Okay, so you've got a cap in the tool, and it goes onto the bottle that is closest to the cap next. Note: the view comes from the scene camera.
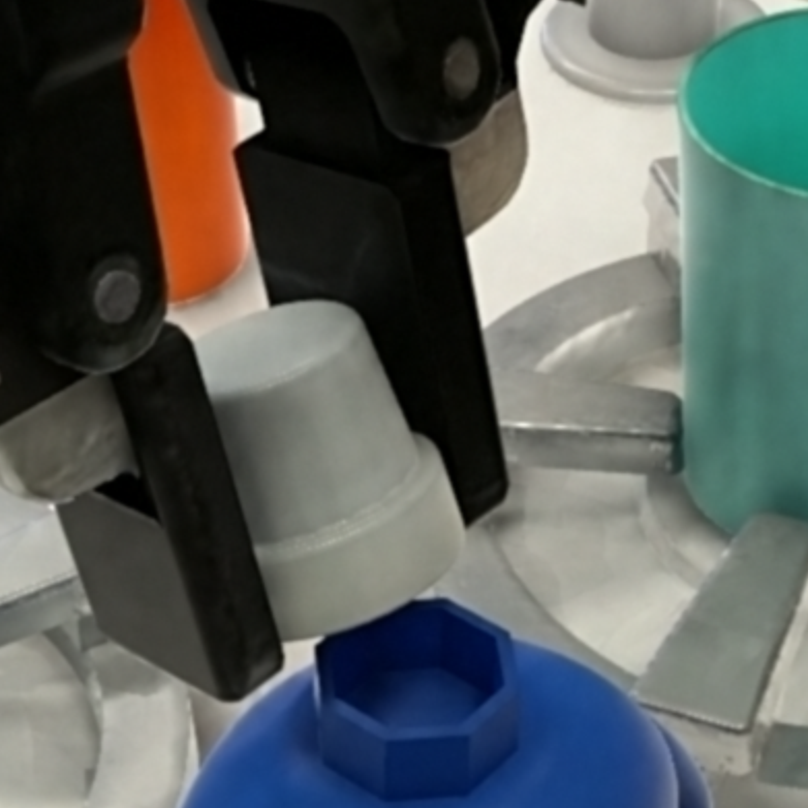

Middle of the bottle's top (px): (415, 666)
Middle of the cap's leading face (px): (336, 574)
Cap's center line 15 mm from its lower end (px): (286, 431)
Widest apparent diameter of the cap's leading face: 271 px
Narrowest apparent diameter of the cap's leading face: 111 px
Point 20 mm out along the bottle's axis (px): (416, 504)
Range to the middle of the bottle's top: 25.3 cm
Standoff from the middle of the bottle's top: 8 mm
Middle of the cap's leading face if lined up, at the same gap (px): (416, 606)
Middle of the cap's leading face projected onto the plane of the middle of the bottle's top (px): (337, 635)
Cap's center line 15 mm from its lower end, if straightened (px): (333, 449)
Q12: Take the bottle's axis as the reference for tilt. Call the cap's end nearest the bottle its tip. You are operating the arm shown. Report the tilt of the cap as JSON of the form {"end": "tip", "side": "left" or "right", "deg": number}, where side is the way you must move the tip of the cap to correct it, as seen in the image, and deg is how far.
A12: {"end": "tip", "side": "left", "deg": 16}
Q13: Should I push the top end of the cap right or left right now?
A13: Right
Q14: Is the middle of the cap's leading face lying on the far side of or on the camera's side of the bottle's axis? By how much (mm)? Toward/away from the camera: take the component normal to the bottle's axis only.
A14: 4 mm to the far side
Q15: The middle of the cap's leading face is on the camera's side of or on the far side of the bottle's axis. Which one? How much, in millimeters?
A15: 4 mm to the far side
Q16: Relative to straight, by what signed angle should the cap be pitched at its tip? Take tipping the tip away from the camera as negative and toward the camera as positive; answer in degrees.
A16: -17°
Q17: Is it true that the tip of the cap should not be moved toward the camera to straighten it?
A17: Yes
